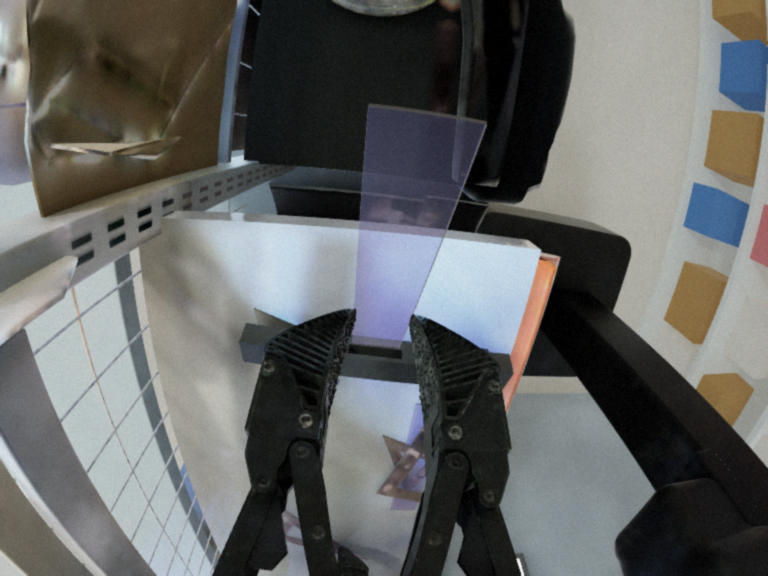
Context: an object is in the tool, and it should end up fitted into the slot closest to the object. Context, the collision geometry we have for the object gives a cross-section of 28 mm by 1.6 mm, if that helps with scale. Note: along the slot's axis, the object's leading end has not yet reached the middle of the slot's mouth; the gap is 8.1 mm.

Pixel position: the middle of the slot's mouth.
(375, 351)

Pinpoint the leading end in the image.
(375, 345)

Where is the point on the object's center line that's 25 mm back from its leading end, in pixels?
(379, 330)

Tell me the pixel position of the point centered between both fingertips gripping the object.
(384, 306)

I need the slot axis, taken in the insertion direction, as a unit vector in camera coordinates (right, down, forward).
[-0.14, 0.73, 0.67]

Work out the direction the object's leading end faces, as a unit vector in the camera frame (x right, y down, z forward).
[-0.10, 0.47, 0.88]

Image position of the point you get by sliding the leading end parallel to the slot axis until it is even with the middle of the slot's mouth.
(374, 353)

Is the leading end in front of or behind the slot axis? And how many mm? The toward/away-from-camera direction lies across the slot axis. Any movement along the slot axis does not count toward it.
1.6 mm in front

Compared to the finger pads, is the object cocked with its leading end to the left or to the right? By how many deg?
1° left

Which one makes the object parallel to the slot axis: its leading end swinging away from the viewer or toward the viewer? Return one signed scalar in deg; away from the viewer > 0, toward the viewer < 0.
-19

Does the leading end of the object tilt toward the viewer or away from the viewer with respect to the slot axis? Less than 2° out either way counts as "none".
Away
